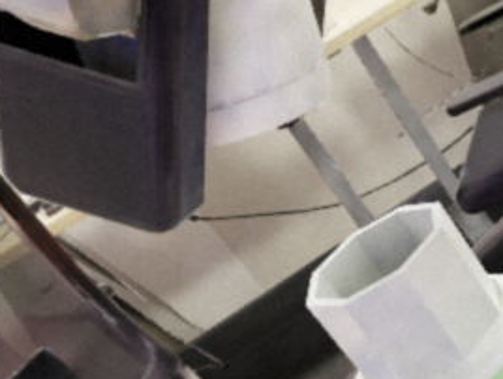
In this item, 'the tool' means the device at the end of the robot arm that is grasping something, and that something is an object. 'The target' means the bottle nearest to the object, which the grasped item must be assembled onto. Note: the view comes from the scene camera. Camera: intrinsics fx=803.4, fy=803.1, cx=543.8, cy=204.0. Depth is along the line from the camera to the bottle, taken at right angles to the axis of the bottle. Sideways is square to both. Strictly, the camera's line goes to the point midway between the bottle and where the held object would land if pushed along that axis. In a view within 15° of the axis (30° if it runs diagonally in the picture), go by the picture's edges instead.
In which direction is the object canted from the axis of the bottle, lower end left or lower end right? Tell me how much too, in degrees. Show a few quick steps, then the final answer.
Lower end at [223, 110]
10 mm back along its center line: [197, 37]
If it were straight, that would be at [174, 46]
The difference has a component of 23.8 px right
At about 8.06 px/mm, that's 23.8 / 8.06 = 3.0 mm
Its upper end leans asin(3.0 / 10) = 17° that way, so its lower end points left
Answer: 17° left
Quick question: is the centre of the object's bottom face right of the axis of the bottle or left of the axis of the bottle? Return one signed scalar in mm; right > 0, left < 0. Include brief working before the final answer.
Lower end at [223, 110], bottle at [374, 251]
Gap along the axis ≈ 28.5 mm
Pushed straight on, it lands at [345, 269]
Its miss has a component of 33.8 px left
Scale that way ≈ 6.91 px/mm
Offset = 33.8 / 6.91 = 4.9 mm
Answer: -4.9
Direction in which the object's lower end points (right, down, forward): [0.15, 0.88, 0.46]
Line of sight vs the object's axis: 74°
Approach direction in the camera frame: [0.46, 0.78, 0.42]
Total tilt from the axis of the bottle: 19°
